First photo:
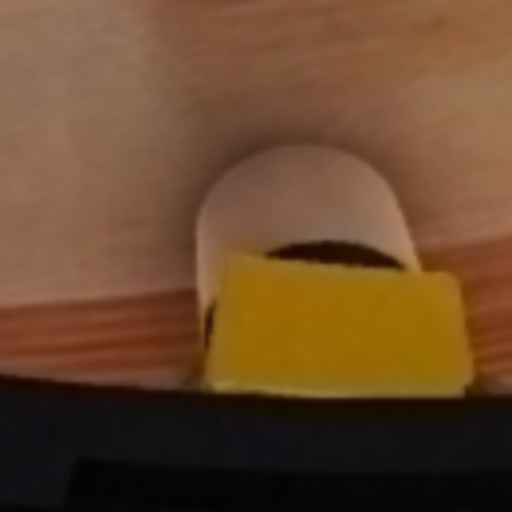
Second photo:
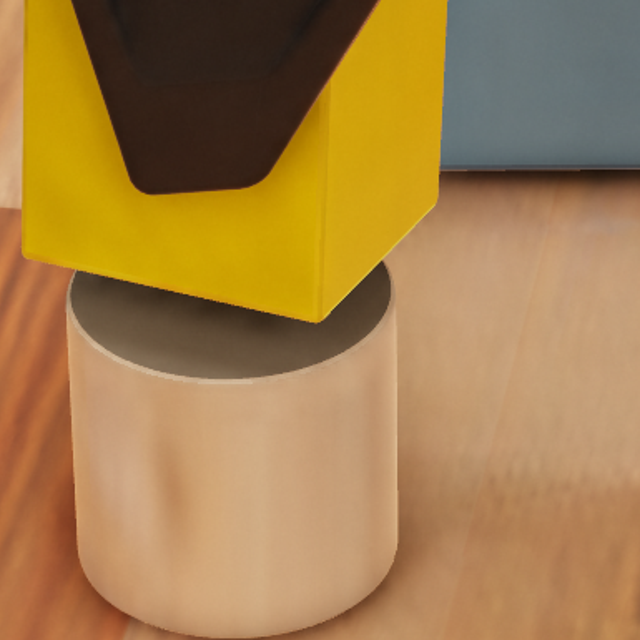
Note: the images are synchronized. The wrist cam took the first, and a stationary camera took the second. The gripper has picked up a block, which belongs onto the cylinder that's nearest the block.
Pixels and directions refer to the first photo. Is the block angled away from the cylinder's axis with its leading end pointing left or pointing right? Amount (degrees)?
right, 7 degrees

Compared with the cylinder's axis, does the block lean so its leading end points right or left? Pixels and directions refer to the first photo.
right

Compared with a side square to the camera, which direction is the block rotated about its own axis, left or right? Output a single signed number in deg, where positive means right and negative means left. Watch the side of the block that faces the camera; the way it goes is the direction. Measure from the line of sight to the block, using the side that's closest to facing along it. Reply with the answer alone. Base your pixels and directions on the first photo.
6

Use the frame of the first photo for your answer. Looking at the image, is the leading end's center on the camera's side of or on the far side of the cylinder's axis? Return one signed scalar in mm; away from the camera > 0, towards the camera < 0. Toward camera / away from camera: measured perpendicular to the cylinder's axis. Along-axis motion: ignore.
-0.4

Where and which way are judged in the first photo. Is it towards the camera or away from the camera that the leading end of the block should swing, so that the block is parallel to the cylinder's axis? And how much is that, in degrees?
towards, 2 degrees
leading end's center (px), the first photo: (328, 359)
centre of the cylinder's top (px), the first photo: (319, 335)
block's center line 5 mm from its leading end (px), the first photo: (328, 380)
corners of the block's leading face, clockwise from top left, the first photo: (223, 251), (458, 272), (426, 453), (205, 434)
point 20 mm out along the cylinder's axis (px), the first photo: (338, 423)
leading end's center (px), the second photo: (232, 232)
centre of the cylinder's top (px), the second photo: (231, 289)
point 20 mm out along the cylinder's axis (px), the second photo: (225, 103)
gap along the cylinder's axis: 6.5 mm
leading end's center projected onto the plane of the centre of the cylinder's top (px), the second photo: (234, 291)
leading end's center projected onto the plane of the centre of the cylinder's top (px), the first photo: (322, 332)

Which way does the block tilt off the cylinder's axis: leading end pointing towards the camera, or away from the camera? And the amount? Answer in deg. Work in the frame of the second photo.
towards, 6 degrees

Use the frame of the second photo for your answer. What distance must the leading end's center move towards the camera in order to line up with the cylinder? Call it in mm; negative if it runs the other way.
-0.5
